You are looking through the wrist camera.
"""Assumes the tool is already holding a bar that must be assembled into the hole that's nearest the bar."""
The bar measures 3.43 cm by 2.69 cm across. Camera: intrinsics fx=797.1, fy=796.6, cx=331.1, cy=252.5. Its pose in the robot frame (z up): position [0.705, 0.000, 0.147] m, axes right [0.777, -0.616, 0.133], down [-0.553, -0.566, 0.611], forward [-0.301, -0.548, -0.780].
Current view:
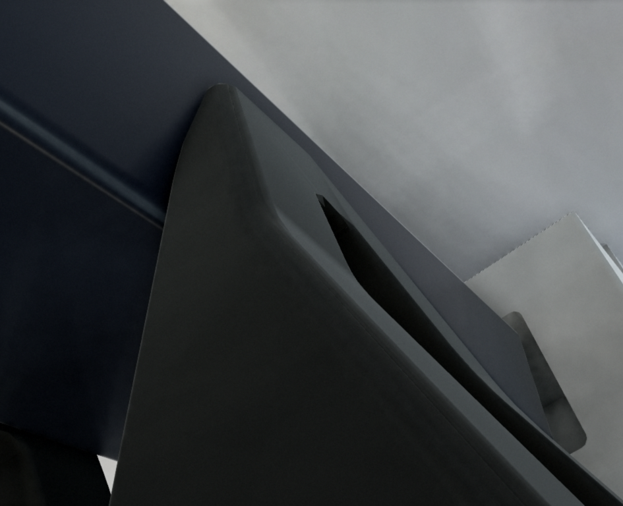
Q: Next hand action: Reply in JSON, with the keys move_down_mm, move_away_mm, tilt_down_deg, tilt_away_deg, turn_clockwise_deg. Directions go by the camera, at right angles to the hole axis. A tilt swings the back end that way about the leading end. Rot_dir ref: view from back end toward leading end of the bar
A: {"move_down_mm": -3.9, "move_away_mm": 1.8, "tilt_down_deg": 1, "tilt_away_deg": 2, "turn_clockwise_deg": -9}
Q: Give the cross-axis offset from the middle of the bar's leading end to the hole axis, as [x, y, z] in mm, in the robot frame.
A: [2.3, 0.7, -3.6]
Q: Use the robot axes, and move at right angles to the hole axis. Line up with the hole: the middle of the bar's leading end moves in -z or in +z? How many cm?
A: 0.4 cm -z
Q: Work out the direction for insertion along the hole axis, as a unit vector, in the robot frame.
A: [0.00, -0.98, -0.20]
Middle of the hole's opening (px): (464, 422)
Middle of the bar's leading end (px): (448, 439)
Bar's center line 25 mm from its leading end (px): (371, 393)
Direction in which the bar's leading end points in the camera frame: [0.55, 0.43, 0.71]
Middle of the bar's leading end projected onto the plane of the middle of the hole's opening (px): (461, 447)
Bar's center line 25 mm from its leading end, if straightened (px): (366, 393)
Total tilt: 2°
